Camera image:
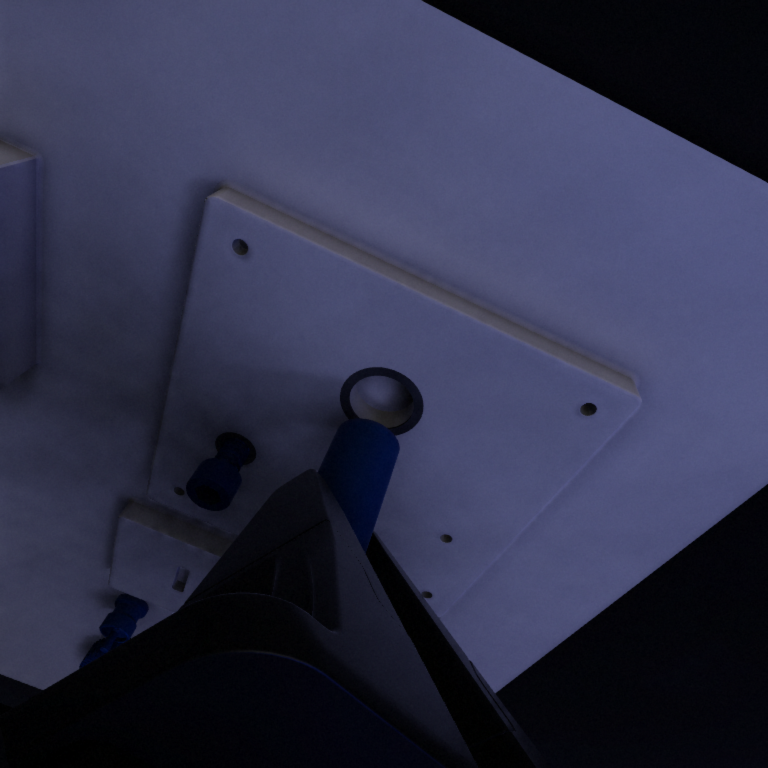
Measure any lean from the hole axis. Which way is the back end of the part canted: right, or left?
It's canted left.
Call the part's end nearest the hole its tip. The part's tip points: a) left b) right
b
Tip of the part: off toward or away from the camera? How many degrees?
Toward, 8°
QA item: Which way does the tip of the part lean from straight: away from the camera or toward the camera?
The tip leans 8° toward the camera.
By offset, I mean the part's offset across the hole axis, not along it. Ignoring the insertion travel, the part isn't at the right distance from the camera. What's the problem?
It's too far from the camera.
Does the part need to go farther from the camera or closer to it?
Closer to the camera, by 3 mm.
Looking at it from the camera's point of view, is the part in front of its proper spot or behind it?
behind
